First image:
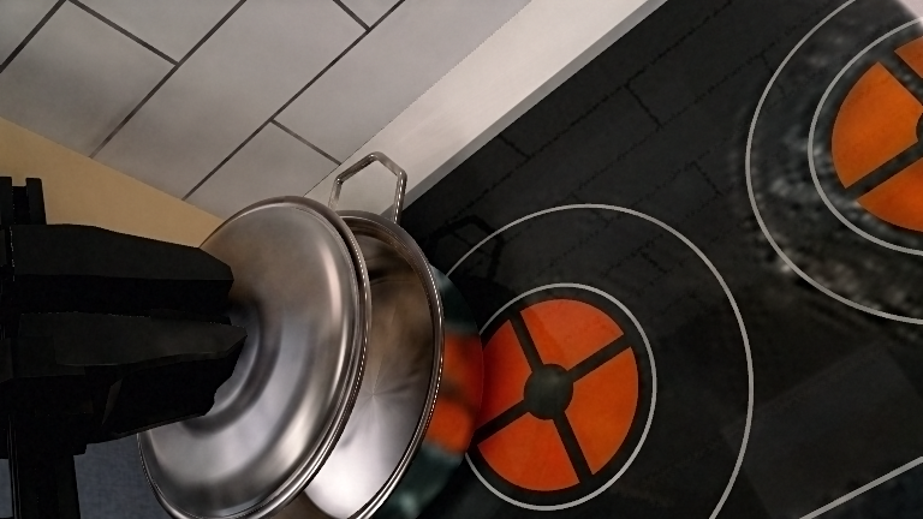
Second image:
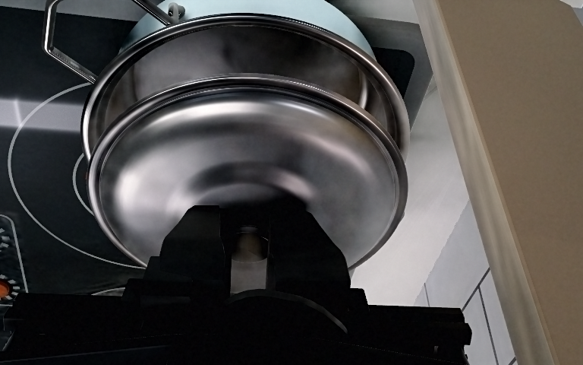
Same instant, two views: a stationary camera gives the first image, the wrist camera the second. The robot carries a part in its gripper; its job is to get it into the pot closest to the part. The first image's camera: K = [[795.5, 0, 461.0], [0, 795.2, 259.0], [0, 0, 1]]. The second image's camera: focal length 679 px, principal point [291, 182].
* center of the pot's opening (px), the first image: [300, 372]
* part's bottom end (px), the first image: [245, 355]
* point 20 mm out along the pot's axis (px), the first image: [245, 354]
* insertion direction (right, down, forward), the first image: [0.58, 0.34, 0.74]
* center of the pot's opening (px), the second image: [247, 154]
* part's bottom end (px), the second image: [249, 199]
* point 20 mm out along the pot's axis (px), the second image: [246, 203]
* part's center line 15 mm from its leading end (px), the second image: [247, 240]
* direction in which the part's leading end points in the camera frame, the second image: [-0.02, -0.72, 0.70]
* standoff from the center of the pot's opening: 19.2 mm
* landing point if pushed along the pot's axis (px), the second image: [249, 152]
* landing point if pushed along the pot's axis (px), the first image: [297, 372]

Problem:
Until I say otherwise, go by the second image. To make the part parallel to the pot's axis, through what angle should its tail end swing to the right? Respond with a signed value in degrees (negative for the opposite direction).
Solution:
1

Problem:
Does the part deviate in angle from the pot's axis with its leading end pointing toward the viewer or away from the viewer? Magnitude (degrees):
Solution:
away, 1°
